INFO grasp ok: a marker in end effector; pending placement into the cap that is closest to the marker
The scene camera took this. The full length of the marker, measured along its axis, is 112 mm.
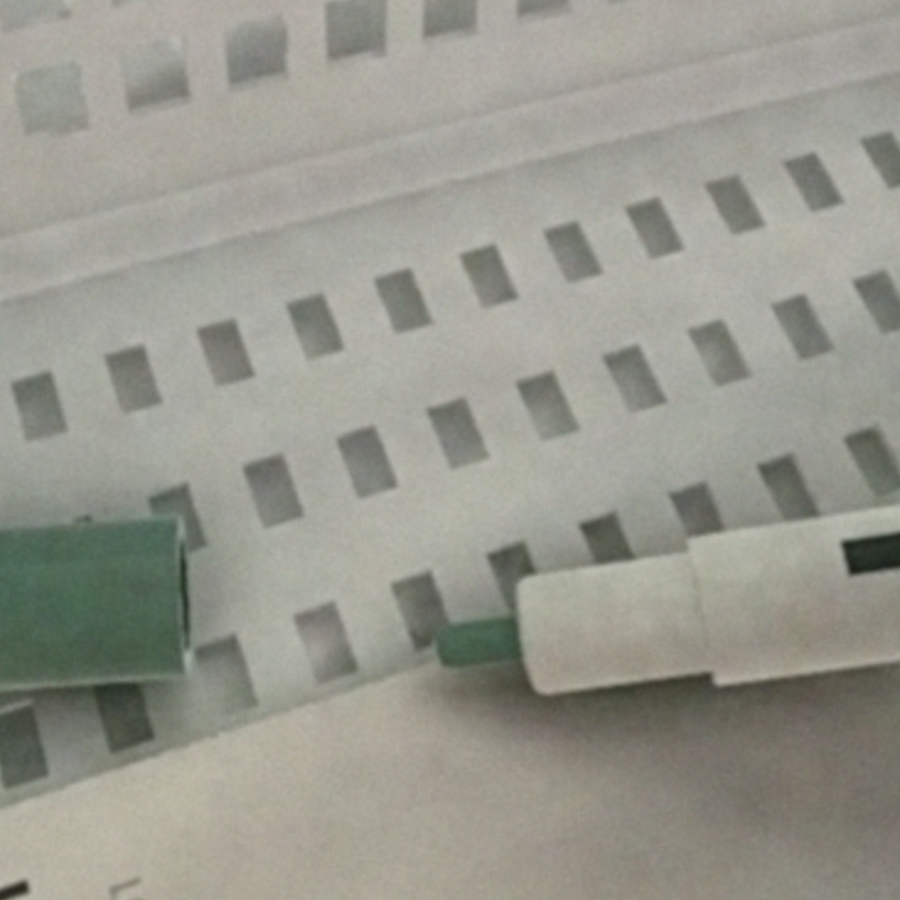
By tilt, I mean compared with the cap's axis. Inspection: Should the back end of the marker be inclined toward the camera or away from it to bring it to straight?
The back end should be inclined 14° away from the camera.
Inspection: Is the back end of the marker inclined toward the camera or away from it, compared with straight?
The back end is inclined 14° toward the camera.
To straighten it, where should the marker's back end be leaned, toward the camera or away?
It should be leaned away from the camera.
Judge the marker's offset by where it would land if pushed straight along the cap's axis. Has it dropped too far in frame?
Yes
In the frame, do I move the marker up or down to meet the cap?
up
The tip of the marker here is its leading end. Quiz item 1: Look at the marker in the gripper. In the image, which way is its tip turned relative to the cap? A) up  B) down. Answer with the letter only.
B
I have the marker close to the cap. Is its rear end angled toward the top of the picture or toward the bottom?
Top
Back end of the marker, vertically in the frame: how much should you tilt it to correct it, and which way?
4°, down
